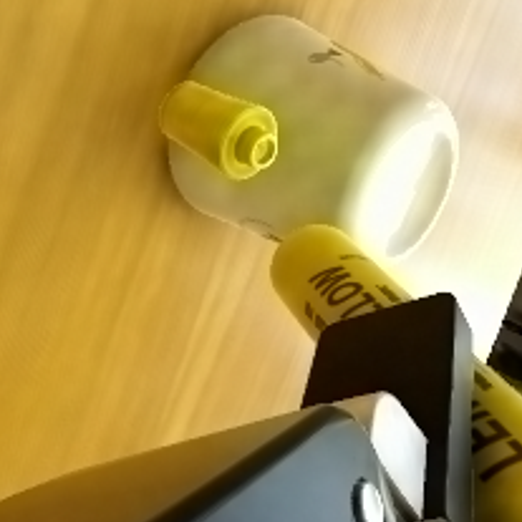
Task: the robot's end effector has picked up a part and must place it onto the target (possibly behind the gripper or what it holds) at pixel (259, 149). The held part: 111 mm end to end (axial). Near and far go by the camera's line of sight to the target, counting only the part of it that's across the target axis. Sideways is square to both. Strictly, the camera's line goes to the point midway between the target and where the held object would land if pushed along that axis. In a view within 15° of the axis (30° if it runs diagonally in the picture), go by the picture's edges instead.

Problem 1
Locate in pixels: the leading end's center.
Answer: [311, 264]
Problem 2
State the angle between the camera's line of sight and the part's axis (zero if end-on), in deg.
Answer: 28.3
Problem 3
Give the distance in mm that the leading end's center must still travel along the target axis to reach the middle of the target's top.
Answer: 31 mm
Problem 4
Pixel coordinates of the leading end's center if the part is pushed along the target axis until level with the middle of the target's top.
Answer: [212, 205]
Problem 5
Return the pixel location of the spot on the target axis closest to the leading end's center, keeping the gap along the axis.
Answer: [359, 200]
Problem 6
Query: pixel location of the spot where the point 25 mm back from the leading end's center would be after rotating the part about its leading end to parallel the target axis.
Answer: [406, 321]
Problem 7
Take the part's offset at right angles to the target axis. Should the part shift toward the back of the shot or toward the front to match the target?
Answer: Toward the back
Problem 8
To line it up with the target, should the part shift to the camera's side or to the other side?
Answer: the other side
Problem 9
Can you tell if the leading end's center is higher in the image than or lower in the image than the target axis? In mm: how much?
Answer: 16 mm lower
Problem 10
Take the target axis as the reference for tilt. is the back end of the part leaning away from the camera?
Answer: no
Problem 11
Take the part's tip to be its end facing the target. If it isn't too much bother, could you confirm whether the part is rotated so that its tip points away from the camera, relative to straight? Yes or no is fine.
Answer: Yes
